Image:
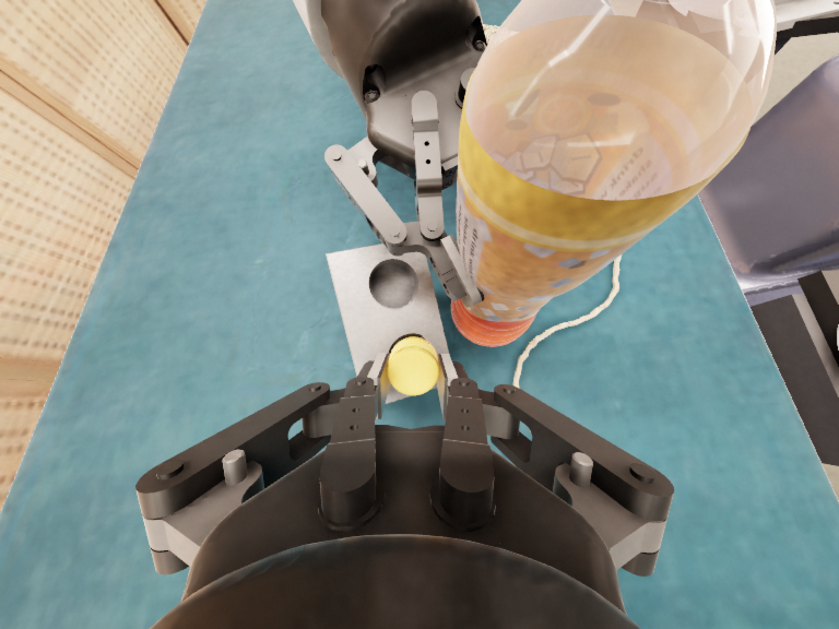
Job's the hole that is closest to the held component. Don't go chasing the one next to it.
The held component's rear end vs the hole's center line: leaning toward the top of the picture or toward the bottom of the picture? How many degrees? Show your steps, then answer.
Leading end at (413,359)
20 mm back along its center line: (413,372)
If it were straight, that would be at (420,365)
The difference has a component of 6.7 px toward the bottom of the picture
At about 1.77 px/mm, that's 6.7 / 1.77 = 3.8 mm
Its rear end leans asin(3.8 / 20) = 11° that way, so its leading end points toward the top of the picture
So: Down, 11°

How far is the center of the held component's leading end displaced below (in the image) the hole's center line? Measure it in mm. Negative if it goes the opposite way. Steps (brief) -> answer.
Leading end at (413,359), hole at (412,358)
Gap along the axis ≈ 7.7 mm
Pushed straight in, it lands at (411,358)
Its miss has a component of 0.1 px toward the top of the picture
Scale that way ≈ 1.49 px/mm
Offset = 0.1 / 1.49 = 0.1 mm
So: -0.1

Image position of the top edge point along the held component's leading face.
(413,336)

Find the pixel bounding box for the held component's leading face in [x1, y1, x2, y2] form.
[390, 336, 437, 382]

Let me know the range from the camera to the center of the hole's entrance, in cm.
17.3 cm

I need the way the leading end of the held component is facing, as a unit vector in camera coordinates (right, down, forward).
[-0.01, -0.17, 0.99]

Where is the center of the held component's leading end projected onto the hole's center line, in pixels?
(414,359)
